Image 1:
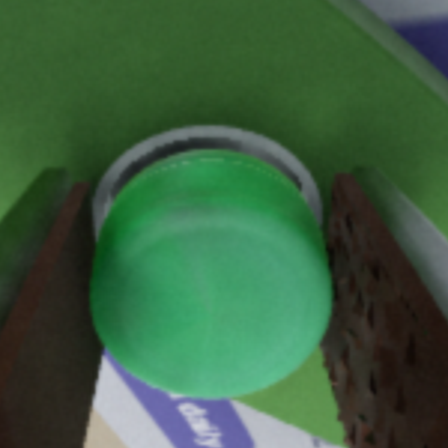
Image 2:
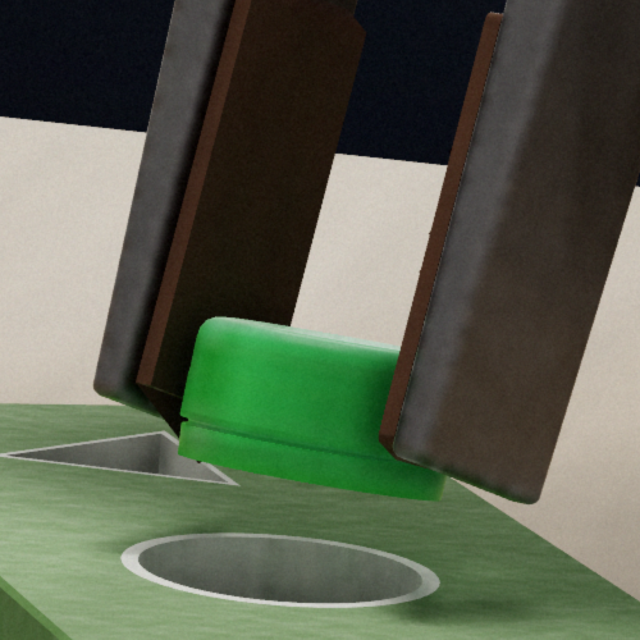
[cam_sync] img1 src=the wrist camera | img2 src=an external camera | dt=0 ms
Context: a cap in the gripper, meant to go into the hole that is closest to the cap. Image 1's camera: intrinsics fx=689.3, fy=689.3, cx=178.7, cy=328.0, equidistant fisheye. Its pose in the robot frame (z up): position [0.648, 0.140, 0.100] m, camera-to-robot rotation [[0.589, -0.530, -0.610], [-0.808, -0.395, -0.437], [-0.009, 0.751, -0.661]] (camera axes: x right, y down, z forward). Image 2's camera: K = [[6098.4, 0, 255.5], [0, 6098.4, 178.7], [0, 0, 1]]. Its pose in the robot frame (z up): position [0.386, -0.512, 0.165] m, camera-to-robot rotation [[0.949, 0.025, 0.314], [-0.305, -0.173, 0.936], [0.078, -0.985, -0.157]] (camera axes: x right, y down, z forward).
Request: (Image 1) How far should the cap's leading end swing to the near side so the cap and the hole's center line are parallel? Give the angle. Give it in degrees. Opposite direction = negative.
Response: 11
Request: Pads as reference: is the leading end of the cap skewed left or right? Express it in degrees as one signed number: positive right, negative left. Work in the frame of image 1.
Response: 0
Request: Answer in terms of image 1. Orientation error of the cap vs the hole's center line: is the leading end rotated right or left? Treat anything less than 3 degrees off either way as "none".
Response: none
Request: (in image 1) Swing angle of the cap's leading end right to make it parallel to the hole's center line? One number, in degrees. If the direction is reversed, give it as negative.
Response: 0
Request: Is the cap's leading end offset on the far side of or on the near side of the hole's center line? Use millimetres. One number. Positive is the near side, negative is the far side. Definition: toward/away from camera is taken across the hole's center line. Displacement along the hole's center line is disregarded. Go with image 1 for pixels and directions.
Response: 4
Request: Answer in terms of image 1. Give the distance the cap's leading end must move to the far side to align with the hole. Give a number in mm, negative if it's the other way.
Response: 4
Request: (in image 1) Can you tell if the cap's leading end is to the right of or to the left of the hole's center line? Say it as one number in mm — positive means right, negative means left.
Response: 0
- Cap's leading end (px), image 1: (210, 247)
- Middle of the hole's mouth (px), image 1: (207, 223)
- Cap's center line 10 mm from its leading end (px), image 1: (211, 289)
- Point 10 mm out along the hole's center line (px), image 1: (208, 270)
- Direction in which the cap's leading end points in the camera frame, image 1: [0.02, -0.62, 0.79]
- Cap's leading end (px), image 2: (309, 476)
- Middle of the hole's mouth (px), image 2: (280, 569)
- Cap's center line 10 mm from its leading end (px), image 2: (325, 386)
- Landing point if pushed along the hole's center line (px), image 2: (302, 564)
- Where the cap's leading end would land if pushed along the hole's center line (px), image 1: (208, 203)
